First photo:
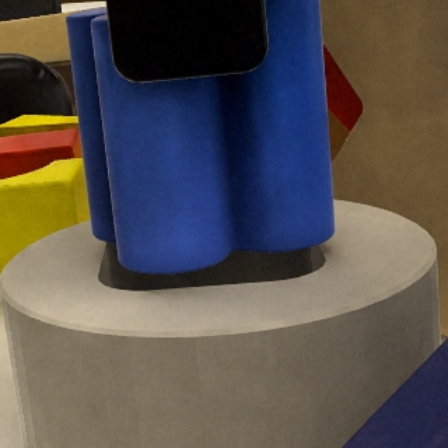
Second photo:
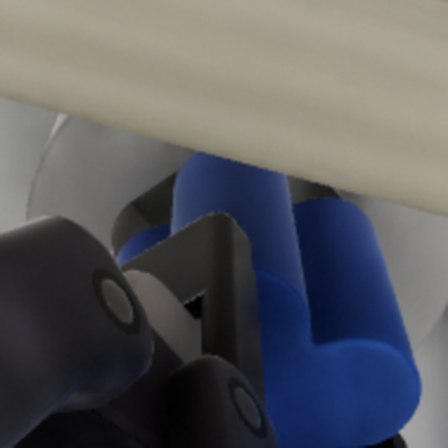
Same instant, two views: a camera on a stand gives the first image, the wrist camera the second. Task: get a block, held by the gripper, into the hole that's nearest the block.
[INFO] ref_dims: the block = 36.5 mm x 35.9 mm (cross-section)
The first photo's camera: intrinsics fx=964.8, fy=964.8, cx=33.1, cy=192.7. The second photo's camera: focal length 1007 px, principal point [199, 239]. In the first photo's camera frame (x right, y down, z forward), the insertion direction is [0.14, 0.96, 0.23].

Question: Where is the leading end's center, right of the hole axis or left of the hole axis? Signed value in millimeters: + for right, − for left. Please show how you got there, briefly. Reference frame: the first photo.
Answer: Leading end at [207, 232], hole at [207, 250]
Gap along the axis ≈ 3.3 mm
Pushed straight in, it lands at [209, 250]
Its miss has a component of 1.8 px right
Scale that way ≈ 5.8 px/mm
Offset = 1.8 / 5.8 = 0.3 mm
=> 0.3

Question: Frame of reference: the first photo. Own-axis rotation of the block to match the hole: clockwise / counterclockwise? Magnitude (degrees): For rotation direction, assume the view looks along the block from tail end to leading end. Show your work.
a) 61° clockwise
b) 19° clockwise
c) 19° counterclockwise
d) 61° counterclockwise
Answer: Across its leading end, its midline runs from [106, 251] to [305, 213]
Matched to the hole, that would run from [103, 241] to [315, 222]
So it's rolled about 19° counterclockwise
=> b

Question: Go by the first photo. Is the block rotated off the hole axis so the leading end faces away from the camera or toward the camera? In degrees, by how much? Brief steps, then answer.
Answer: Leading end at [207, 232]
20 mm back along its center line: [195, 119]
If it were straight, that would be at [196, 119]
The difference has a component of 0.4 px toward the camera
At about 1.02 px/mm, that's 0.4 / 1.02 = 0.4 mm
Its tail end leans asin(0.4 / 20) = 1° that way, so its leading end points away from the camera
=> 1° away
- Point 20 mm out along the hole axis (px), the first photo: [196, 138]
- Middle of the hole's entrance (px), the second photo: [243, 250]
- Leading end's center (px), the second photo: [244, 258]
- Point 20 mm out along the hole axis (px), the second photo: [245, 313]
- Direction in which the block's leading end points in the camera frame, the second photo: [0.01, -0.48, 0.88]
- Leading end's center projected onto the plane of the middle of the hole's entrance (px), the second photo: [244, 248]
